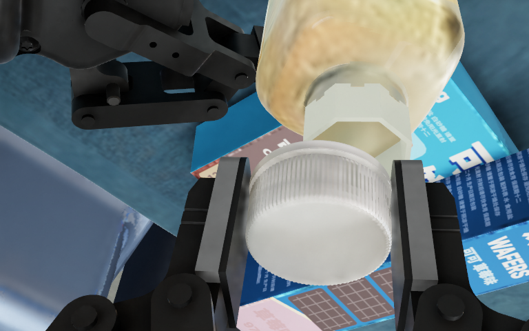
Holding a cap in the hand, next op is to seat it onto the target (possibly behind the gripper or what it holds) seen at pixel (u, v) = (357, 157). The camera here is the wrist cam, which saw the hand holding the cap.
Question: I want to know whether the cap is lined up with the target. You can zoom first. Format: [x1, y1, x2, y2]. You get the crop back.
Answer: [180, 0, 490, 310]
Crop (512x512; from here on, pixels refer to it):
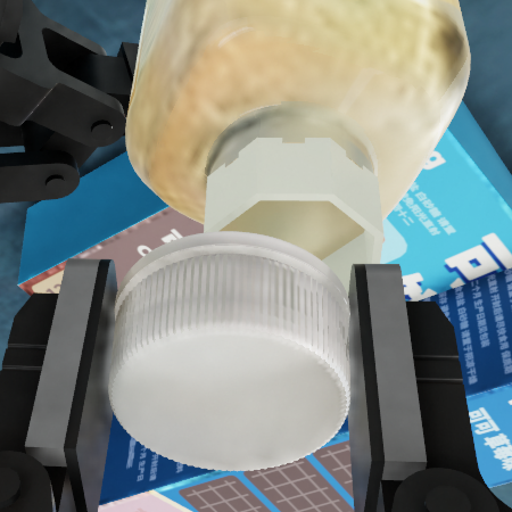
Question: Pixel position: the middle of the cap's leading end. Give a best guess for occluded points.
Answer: (231, 315)
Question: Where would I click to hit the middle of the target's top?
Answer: (292, 260)
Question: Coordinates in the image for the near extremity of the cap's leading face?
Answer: (228, 229)
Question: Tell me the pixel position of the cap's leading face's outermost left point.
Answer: (114, 314)
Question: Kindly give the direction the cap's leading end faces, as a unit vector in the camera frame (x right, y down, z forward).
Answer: [0.09, -0.71, 0.69]
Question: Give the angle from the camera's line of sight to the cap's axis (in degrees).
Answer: 48°
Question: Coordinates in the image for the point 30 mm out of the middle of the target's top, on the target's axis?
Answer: (296, 402)
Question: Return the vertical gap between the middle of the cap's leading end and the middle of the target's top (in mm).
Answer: 14.2 mm
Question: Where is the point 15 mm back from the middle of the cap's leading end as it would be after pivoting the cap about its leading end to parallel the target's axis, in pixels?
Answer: (228, 389)
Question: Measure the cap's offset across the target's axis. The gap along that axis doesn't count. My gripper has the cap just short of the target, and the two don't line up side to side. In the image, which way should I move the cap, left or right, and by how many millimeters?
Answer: Right, 9.9 mm
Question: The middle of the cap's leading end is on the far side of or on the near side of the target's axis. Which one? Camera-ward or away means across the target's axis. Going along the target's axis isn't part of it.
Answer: near side
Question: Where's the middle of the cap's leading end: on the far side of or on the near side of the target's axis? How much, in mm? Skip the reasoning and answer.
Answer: near side, 1.7 mm
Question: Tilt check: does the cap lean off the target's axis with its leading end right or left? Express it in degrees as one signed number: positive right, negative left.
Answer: 0
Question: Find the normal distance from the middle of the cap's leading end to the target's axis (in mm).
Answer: 10.1 mm
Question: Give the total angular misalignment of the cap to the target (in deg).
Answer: 1°
